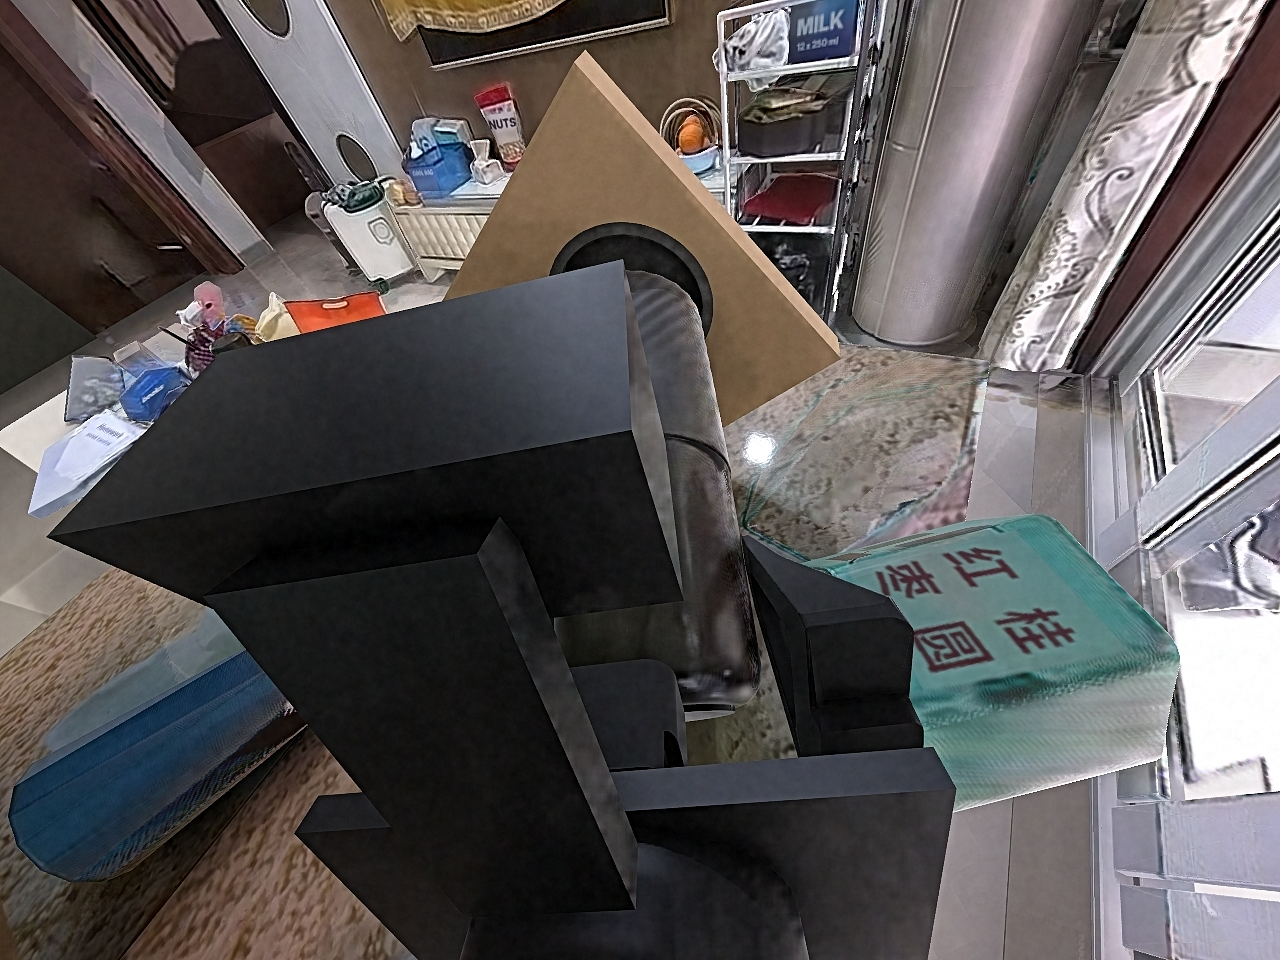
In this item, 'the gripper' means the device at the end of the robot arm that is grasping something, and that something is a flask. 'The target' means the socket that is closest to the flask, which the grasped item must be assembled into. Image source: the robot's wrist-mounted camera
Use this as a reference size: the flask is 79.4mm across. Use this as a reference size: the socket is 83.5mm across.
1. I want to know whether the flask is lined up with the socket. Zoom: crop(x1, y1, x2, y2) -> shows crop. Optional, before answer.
crop(230, 0, 940, 710)
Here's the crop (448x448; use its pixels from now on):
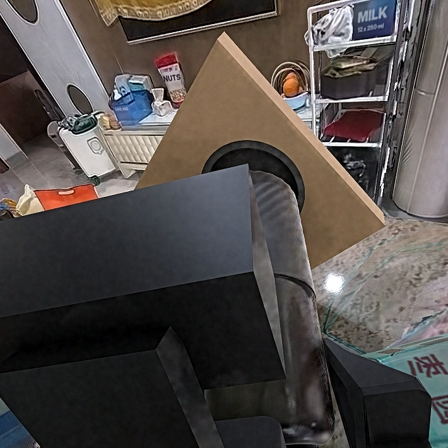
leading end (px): (250, 213)
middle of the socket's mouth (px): (252, 195)
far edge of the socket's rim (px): (242, 230)
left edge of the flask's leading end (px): (202, 206)
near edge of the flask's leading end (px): (262, 170)
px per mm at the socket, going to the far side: 1.0
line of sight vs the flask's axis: 41 deg
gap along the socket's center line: 28 mm
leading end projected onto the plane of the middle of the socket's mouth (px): (255, 194)
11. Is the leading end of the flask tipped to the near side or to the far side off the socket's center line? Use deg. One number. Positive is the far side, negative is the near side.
-1
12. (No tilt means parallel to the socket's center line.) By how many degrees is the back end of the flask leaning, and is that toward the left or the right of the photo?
13°, toward the right.
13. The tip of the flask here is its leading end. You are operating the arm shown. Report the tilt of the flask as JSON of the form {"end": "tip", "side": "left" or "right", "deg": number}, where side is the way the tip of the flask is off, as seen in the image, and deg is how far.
{"end": "tip", "side": "left", "deg": 13}
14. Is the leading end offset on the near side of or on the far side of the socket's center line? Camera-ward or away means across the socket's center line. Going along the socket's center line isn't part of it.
near side
